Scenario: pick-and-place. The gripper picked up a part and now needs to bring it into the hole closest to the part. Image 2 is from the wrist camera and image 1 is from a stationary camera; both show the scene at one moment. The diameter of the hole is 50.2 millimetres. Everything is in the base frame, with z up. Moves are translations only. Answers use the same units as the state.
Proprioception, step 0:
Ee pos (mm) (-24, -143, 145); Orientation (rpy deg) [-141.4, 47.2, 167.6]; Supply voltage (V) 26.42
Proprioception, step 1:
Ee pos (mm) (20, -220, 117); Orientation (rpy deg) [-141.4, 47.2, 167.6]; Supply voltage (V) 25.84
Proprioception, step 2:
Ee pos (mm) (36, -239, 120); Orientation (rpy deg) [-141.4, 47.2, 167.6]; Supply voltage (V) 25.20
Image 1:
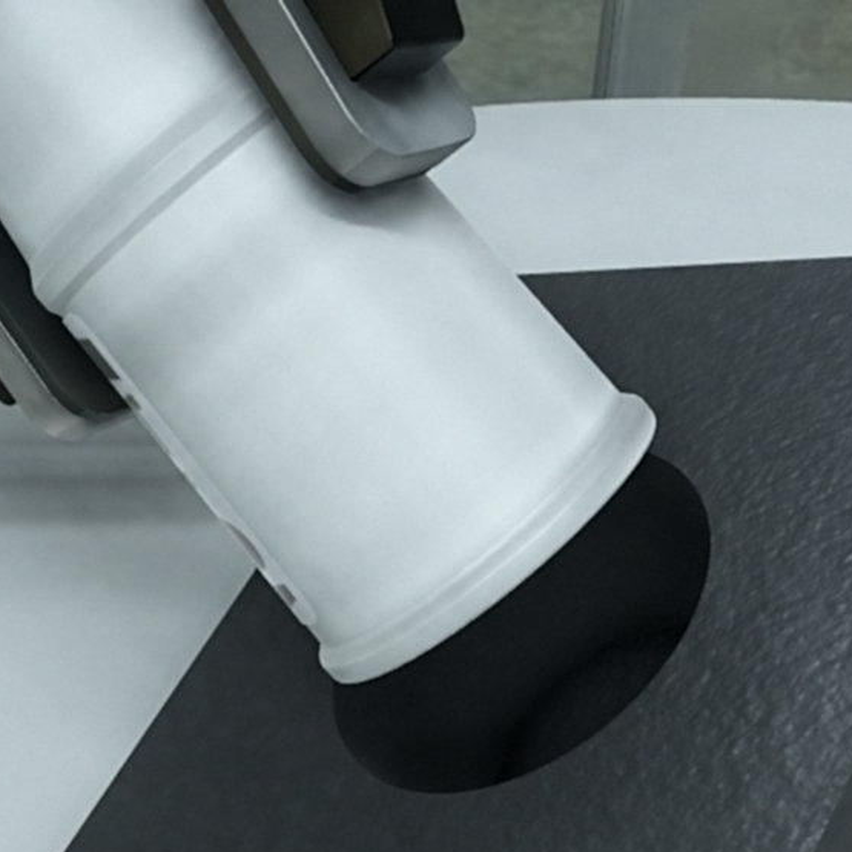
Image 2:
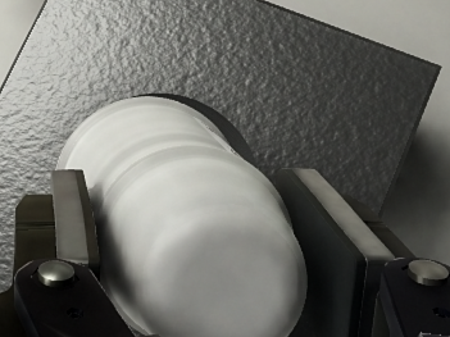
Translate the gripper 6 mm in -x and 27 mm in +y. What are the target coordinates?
(30, -212, 120)
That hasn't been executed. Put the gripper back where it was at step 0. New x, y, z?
(-24, -143, 145)
